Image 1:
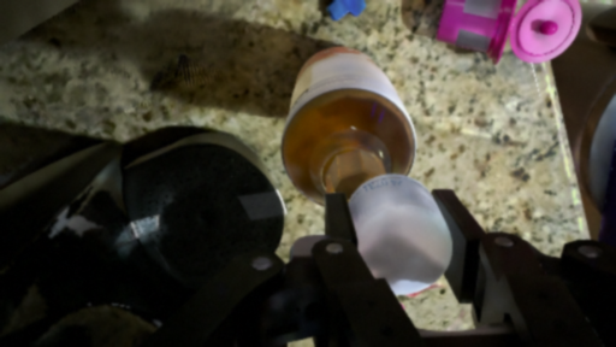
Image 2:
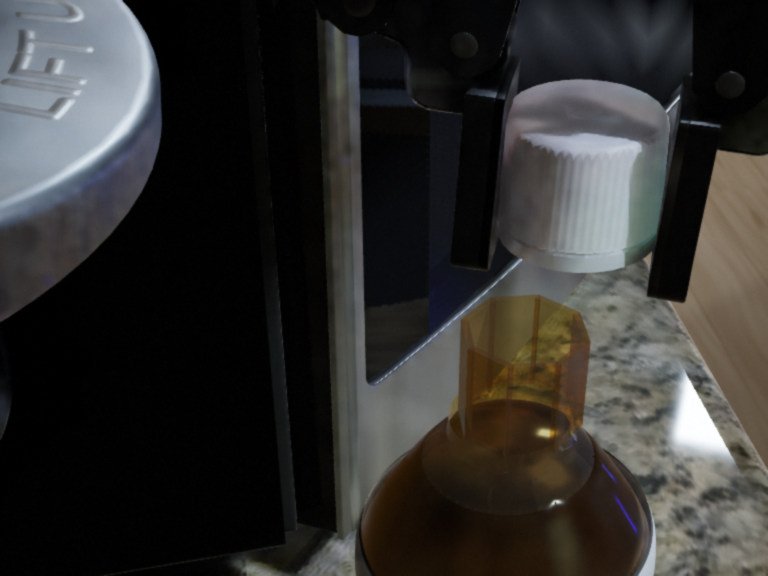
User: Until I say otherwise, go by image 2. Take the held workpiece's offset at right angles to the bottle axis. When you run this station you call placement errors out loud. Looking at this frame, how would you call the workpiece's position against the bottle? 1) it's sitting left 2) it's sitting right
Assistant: 2

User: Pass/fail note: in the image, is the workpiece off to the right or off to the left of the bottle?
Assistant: Off to the right

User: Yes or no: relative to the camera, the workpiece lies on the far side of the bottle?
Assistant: Yes

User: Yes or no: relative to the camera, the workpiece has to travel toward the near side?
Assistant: Yes
